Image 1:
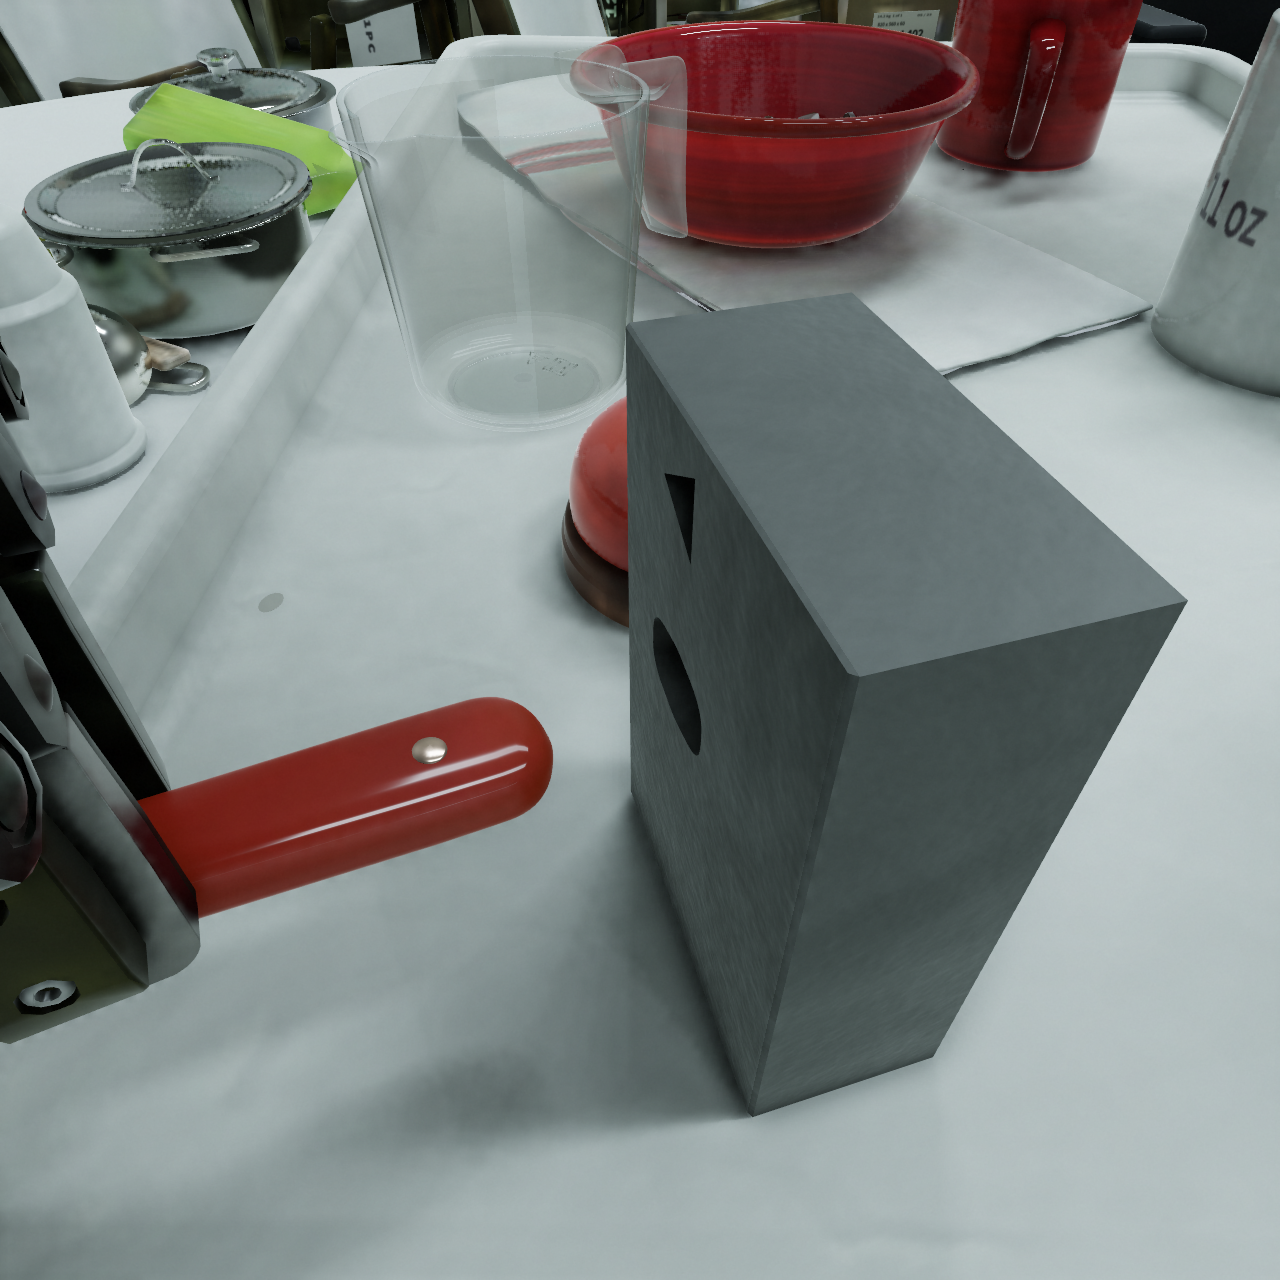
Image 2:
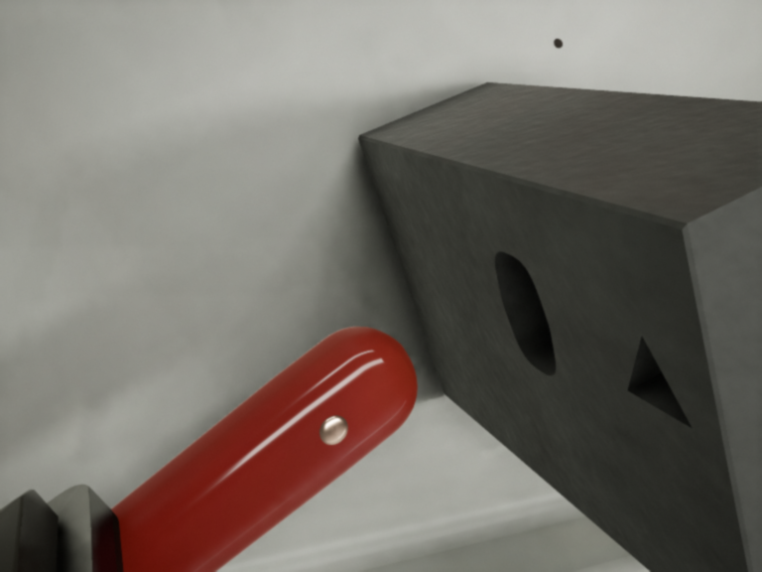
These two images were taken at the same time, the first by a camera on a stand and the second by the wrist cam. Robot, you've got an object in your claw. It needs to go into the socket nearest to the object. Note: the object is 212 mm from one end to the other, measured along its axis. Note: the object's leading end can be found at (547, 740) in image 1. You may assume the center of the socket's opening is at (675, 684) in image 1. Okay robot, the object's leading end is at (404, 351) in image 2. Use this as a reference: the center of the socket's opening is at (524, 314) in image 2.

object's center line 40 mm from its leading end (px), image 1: (251, 831)
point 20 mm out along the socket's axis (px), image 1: (537, 715)
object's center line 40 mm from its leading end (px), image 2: (194, 515)
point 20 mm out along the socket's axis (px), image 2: (413, 369)
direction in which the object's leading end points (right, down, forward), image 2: [0.77, -0.58, 0.26]
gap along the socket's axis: 19 mm
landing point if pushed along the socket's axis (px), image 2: (505, 301)
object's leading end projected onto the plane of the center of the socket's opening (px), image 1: (673, 711)
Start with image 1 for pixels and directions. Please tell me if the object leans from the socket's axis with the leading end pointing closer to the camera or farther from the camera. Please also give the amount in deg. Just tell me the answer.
farther, 11.1°
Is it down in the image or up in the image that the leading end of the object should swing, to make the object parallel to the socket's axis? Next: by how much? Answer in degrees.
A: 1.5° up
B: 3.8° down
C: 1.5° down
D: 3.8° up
B
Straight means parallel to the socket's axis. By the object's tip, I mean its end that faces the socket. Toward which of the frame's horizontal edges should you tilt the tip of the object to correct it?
Toward the bottom edge
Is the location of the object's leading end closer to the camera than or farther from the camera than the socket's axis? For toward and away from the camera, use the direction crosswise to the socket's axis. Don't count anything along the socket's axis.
farther
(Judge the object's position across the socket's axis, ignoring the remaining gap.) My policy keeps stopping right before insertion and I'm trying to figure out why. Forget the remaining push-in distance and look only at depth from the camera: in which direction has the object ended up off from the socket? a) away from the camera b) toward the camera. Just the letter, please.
a
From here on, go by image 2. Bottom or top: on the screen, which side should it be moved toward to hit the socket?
bottom
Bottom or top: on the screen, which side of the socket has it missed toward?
top
